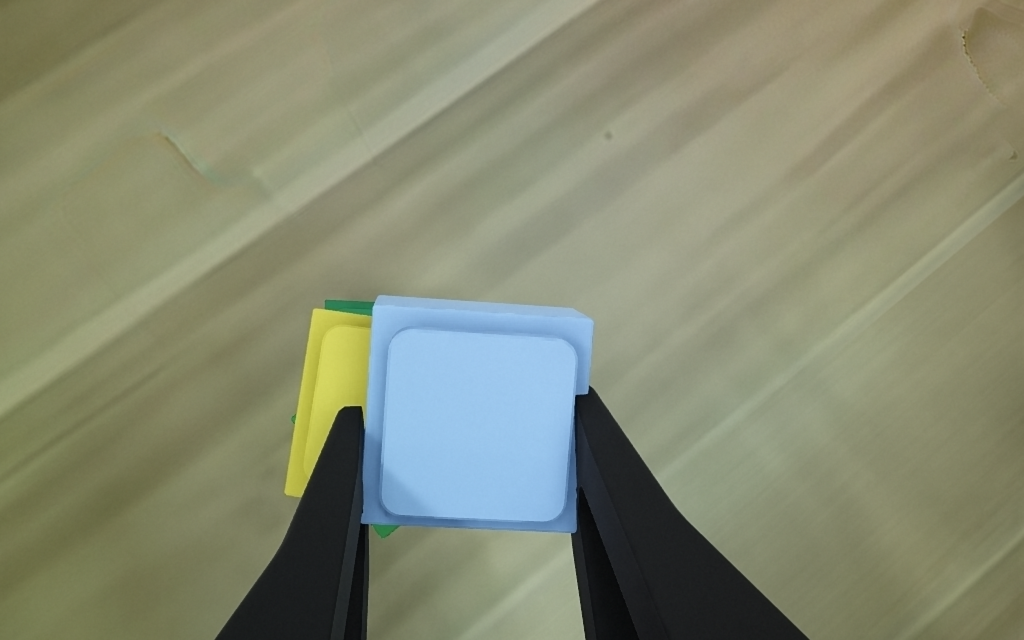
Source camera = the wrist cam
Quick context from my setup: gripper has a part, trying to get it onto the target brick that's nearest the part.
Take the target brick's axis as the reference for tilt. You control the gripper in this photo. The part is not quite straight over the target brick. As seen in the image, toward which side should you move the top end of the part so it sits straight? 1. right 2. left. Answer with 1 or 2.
1

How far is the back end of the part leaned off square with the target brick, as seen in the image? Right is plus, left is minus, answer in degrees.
-2°

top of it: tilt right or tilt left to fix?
right

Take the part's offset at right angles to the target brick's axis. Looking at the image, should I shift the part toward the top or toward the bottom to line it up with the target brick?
Shift it toward the bottom of the image.

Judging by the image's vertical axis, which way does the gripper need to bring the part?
Down

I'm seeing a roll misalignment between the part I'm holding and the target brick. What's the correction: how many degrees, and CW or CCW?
4° CW

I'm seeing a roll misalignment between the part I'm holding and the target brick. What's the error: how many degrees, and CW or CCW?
4° CCW

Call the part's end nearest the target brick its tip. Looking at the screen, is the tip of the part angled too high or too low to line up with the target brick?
Too high

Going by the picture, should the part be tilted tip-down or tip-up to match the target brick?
tip-down

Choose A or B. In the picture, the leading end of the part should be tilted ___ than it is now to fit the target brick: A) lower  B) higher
A

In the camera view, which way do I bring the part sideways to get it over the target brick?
To the left

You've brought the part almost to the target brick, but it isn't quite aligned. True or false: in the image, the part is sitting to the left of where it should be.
False

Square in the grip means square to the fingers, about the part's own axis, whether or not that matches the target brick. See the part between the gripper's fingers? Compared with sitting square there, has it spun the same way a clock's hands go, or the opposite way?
It has spun the same way as a clock's hands, by 6°.
